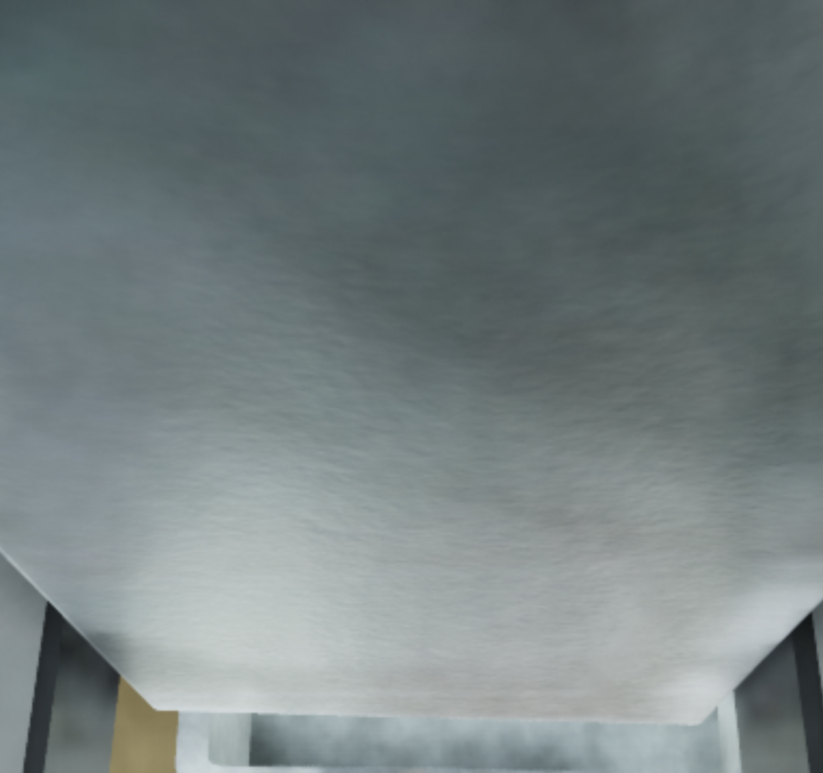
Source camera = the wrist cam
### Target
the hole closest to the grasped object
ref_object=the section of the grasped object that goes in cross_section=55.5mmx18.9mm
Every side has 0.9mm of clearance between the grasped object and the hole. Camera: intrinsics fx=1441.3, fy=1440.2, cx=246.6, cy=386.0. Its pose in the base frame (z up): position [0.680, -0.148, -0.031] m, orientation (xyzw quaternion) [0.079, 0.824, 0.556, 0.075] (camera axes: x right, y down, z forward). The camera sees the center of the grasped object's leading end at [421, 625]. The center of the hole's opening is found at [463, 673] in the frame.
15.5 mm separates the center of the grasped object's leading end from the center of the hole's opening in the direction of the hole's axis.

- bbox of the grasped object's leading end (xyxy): [152, 534, 706, 727]
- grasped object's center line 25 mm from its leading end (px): [410, 557]
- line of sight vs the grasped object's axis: 14°
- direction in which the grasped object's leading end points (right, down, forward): [0.15, 0.39, 0.91]
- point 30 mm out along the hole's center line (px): [437, 611]
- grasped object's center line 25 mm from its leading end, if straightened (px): [391, 562]
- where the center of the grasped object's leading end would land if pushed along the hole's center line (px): [436, 656]
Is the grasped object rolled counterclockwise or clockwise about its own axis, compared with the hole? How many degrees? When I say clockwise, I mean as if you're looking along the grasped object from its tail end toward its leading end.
0°
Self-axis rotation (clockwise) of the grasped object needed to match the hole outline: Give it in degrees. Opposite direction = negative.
0
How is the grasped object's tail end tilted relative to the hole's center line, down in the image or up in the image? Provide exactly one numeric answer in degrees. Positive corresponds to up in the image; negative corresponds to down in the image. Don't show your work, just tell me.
1
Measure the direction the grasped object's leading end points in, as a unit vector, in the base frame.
[0.06, 1.00, 0.02]
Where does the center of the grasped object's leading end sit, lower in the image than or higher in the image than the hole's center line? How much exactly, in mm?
2 mm higher
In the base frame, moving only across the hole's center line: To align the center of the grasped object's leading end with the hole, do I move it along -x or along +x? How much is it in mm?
3 mm -x
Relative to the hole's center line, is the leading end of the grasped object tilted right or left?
left
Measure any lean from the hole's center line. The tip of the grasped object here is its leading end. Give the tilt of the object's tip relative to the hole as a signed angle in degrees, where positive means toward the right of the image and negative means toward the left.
-4°
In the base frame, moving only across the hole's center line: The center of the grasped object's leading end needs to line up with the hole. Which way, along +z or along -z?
+z
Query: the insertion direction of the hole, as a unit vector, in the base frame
[0.00, 1.00, 0.00]
